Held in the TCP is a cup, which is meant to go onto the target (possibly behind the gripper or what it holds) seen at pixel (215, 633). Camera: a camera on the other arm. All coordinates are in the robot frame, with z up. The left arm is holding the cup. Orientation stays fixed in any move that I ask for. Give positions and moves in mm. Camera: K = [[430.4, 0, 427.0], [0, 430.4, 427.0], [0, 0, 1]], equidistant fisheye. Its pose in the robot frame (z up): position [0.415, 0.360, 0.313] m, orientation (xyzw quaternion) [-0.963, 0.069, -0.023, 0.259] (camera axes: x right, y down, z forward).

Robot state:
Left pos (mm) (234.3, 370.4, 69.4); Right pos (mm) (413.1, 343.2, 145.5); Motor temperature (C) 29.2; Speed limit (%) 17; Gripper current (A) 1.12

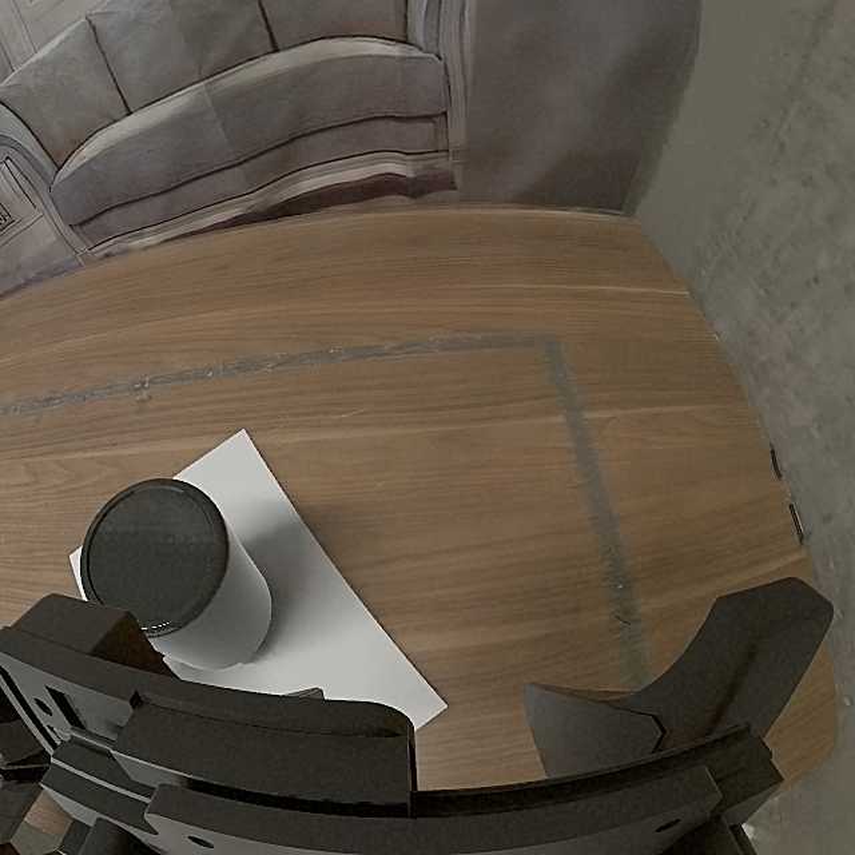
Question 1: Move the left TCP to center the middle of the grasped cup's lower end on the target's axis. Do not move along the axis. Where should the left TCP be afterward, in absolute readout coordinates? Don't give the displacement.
(227.2, 353.3, 69.4)
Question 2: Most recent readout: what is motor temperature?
29.2 C
